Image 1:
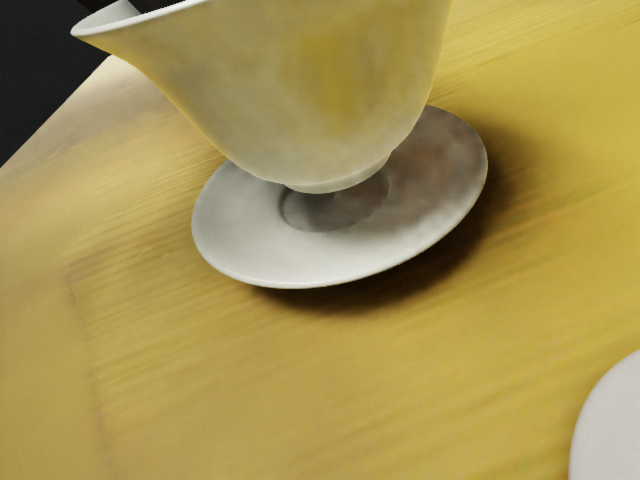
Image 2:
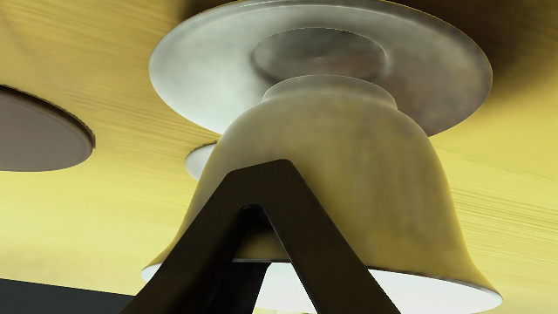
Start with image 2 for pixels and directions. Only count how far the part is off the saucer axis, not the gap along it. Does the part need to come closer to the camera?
Yes.

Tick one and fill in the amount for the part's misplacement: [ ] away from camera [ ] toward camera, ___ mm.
Away from camera, 0.7 mm

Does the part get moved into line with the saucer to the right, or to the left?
left

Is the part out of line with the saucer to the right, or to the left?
right

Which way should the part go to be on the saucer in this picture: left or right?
left
